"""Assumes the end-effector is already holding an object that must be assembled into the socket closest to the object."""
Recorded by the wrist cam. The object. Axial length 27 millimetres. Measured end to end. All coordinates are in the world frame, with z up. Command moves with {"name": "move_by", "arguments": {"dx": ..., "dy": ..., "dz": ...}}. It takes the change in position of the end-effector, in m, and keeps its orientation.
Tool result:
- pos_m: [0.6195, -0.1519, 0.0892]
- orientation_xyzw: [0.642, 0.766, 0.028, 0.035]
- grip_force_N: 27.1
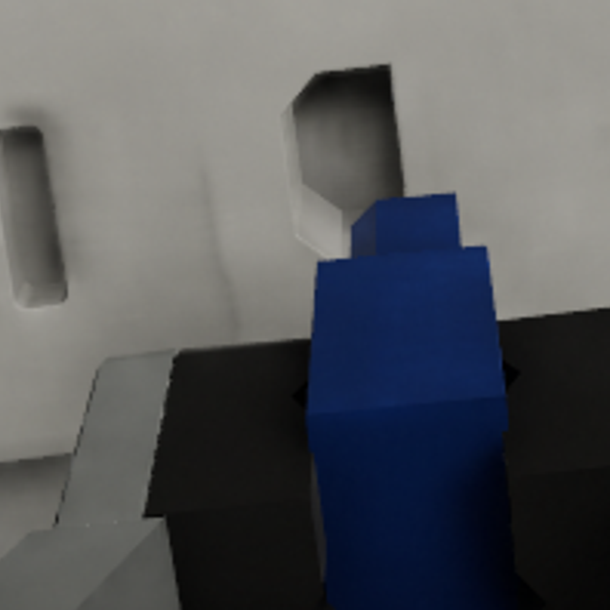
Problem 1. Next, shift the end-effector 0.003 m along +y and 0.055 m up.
{"name": "move_by", "arguments": {"dx": 0.0000, "dy": 0.0030, "dz": 0.0550}}
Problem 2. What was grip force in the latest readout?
27.1 N
